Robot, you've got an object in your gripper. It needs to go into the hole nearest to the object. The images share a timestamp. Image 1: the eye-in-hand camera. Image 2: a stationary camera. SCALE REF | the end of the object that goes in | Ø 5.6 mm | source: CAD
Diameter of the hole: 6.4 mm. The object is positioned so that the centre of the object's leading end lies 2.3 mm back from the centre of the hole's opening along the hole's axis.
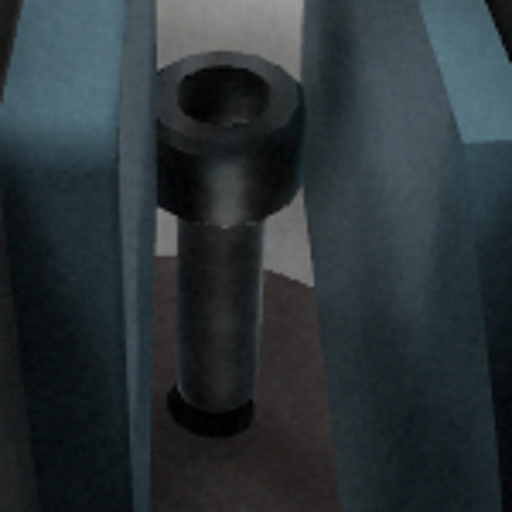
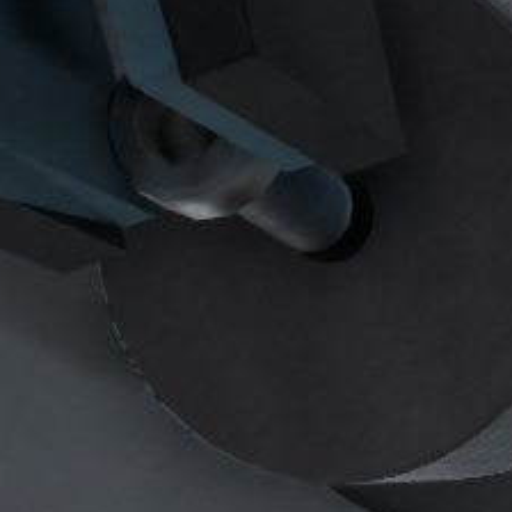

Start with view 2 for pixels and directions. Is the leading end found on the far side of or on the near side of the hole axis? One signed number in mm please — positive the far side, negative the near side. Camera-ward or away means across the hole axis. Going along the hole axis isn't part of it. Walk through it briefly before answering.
View 2: leading end at (313, 211), hole at (329, 215)
View 1: leading end at (216, 385), hole at (210, 406)
Let g be the gap along the axis, d the offset away from view 2's camera, and s the offset downward in view 2
s ≈ -0.1 mm
In view 2 it looks 1.0 mm out along the axis: 0.42 g + 0.91 d = 1.0
In view 1 it looks 1.5 mm out along the axis: 0.71 g - 0.18 d + 0.68 s = 1.5
Solving: g = 2.2 mm, d = 0.1 mm
Answer: +0.1

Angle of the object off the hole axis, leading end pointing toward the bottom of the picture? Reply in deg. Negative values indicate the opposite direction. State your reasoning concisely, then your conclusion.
Leading end at (313, 211)
20 mm back along its center line: (212, 141)
If it were straight, that would be at (174, 195)
The difference has a component of 57.7 px toward the top of the picture
At about 16.72 px/mm, that's 57.7 / 16.72 = 3.5 mm
Its rear end leans asin(3.5 / 20) = 10° that way, so its leading end points toward the bottom of the picture
Answer: +10

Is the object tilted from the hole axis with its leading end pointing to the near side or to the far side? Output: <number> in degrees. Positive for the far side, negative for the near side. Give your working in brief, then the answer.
Leading end at (313, 211)
20 mm back along its center line: (212, 141)
If it were straight, that would be at (174, 195)
The difference has a component of 28.4 px to the near side
At about 14.96 px/mm, that's 28.4 / 14.96 = 1.9 mm
Its rear end leans asin(1.9 / 20) = 5° that way, so its leading end points to the far side
Answer: +5

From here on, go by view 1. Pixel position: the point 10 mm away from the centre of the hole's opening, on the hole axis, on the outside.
(237, 302)

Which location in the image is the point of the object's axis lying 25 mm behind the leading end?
(223, 108)

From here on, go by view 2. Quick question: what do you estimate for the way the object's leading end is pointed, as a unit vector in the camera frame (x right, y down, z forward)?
[0.28, 0.21, 0.94]

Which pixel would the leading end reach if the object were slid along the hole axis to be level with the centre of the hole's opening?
(328, 213)

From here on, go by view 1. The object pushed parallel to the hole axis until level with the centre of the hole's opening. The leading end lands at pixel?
(211, 408)
